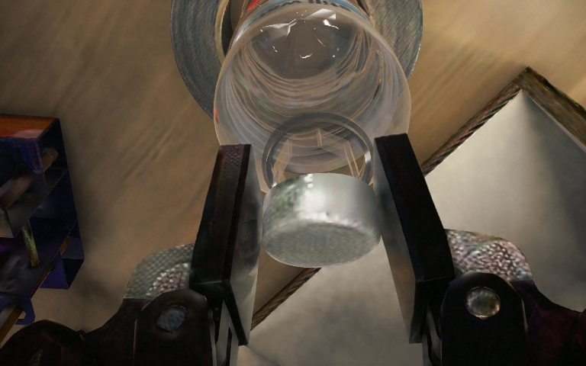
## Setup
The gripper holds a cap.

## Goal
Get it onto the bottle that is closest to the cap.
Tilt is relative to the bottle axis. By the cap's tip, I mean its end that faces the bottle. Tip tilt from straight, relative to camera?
29° toward the camera.
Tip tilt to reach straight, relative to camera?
29° away from the camera.
